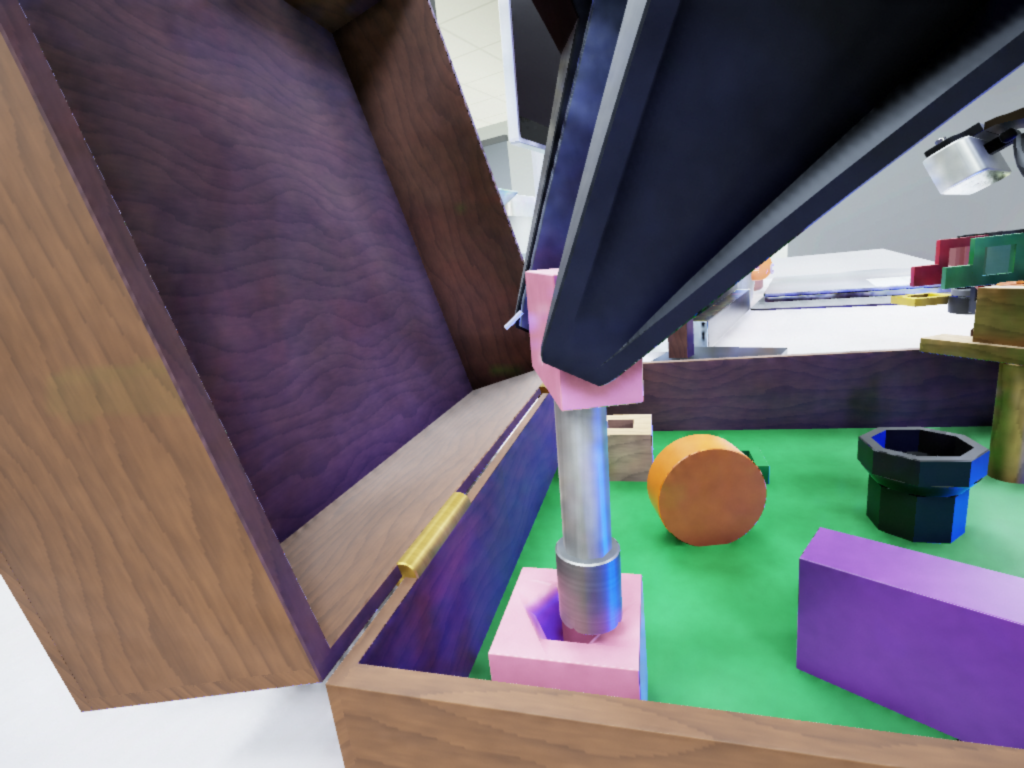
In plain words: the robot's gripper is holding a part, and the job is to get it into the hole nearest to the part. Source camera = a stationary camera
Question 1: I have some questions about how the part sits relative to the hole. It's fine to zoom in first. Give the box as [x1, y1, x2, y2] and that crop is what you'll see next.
[360, 290, 710, 640]
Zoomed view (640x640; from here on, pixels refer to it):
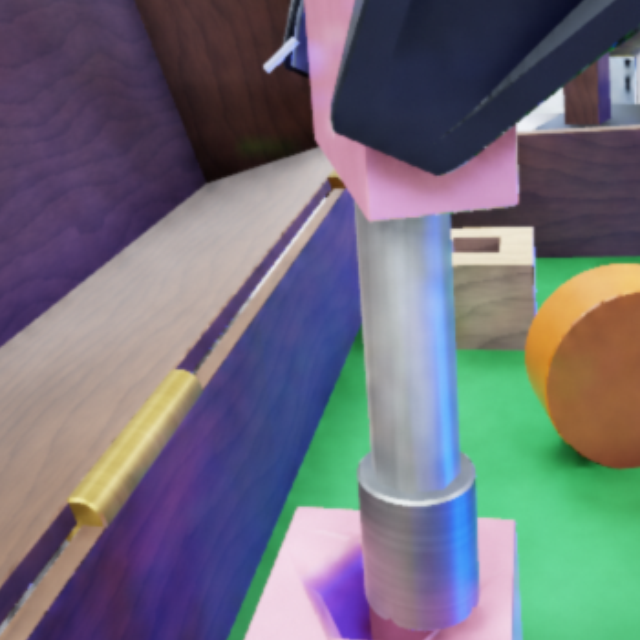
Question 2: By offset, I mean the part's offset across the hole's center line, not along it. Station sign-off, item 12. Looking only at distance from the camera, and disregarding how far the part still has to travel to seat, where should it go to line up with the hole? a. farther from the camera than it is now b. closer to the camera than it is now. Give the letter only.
a
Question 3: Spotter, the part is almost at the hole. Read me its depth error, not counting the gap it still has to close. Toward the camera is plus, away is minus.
+4 mm
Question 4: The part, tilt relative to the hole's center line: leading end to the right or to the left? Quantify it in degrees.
1° left
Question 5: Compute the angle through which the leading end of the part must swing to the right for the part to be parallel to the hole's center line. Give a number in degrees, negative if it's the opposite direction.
1
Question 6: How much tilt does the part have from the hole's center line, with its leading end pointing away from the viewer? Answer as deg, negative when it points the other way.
0
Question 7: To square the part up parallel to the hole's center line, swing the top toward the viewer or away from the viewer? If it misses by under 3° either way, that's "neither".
neither
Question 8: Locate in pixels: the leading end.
[422, 591]
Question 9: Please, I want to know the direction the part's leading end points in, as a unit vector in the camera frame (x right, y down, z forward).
[0.08, 0.97, 0.24]
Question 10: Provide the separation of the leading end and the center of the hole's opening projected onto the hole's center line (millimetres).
2
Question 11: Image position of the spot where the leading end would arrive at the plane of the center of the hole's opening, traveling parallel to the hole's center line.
[423, 608]
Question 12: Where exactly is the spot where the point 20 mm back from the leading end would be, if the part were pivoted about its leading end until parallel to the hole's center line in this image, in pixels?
[407, 411]
